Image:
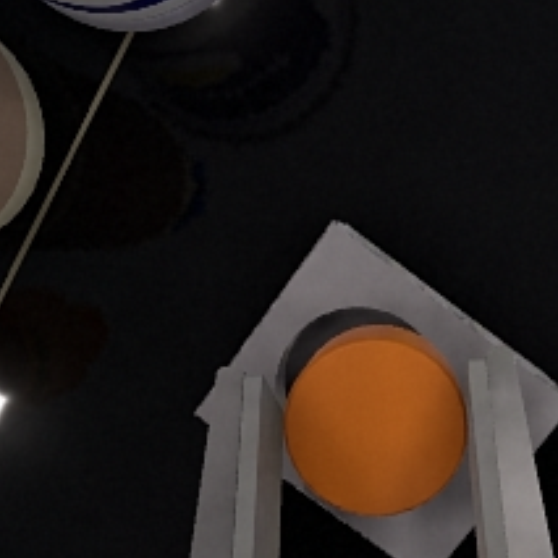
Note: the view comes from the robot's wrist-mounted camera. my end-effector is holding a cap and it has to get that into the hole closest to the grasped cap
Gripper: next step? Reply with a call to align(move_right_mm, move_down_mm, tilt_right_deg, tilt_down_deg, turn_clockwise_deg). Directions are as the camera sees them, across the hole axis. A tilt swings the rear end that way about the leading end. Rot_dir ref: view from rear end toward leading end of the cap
align(-5.0, -0.4, 0, 0, 0)
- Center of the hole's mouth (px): (358, 390)
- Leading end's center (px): (379, 406)
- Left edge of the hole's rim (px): (275, 390)
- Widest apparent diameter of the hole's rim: 168 px
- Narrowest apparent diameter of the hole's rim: 163 px
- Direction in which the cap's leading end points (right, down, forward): [0.04, -0.15, 0.99]
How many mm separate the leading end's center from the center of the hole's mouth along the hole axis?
Unclear when looking along the axis: roughly 7 to 23 mm. A look from the side would help.
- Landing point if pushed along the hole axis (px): (381, 392)
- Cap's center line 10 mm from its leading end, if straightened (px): (376, 419)
